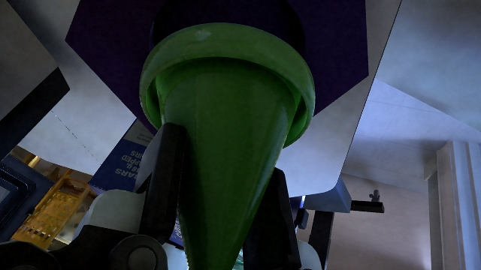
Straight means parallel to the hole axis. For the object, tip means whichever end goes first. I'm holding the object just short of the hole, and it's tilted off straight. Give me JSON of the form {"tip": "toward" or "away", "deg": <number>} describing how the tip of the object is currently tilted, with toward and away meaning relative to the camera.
{"tip": "toward", "deg": 9}
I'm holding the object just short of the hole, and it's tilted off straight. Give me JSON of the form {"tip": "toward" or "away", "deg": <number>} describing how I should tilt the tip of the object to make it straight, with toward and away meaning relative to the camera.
{"tip": "away", "deg": 9}
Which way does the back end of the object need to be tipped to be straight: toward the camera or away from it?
The back end needs to be tipped toward the camera.
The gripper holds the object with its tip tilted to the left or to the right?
The tip is tilted to the right.
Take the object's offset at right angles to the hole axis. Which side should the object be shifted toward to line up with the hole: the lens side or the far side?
the far side
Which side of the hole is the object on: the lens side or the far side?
the lens side
